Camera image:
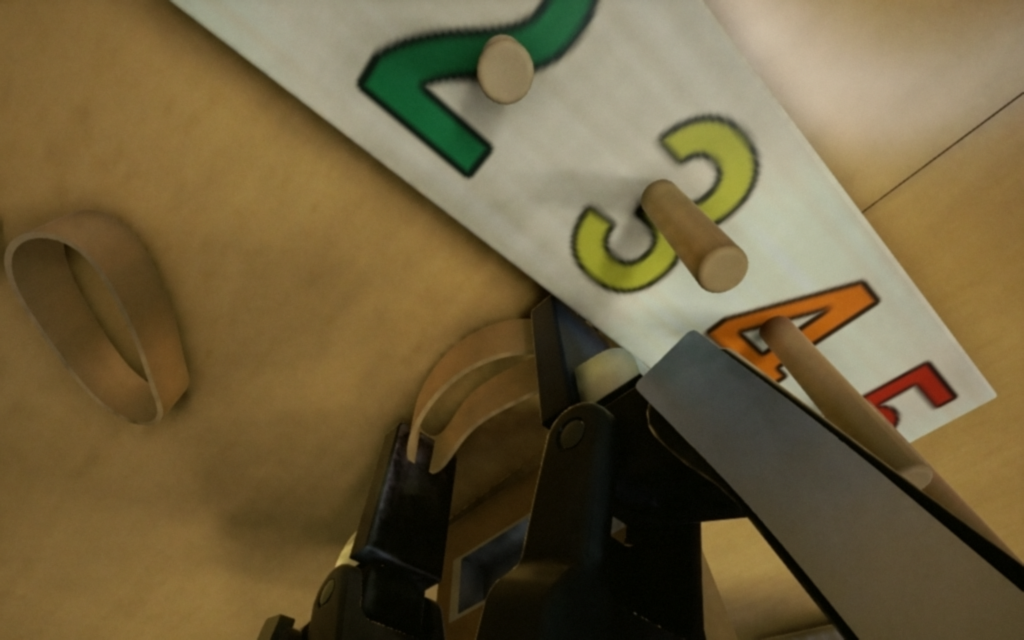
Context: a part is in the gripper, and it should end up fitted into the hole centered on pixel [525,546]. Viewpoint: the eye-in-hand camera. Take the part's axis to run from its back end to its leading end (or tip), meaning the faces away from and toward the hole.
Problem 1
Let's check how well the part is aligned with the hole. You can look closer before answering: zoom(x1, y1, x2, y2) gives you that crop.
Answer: zoom(350, 200, 790, 640)
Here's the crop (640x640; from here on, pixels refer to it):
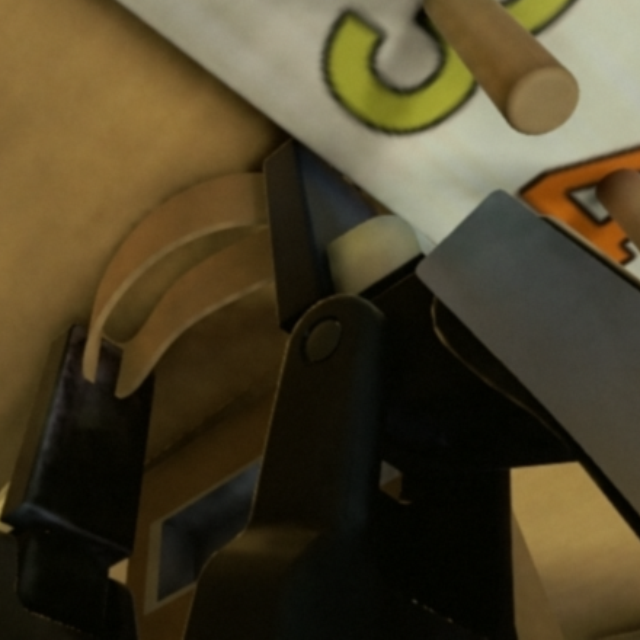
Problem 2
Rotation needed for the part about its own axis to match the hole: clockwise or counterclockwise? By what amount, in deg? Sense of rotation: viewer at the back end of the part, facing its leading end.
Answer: 0°
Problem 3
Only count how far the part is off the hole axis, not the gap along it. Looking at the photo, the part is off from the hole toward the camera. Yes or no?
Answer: Yes
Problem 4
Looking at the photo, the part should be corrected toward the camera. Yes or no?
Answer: No
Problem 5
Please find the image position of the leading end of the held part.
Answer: (215, 305)
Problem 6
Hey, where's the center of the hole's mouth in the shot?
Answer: (255, 503)
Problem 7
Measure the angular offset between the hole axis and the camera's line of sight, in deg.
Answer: 50°
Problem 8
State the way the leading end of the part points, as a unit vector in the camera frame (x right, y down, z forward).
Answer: [0.71, 0.57, 0.41]
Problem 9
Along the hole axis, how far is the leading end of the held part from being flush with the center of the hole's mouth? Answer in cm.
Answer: 3.4 cm
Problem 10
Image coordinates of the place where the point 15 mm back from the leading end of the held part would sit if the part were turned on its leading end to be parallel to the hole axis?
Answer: (153, 262)
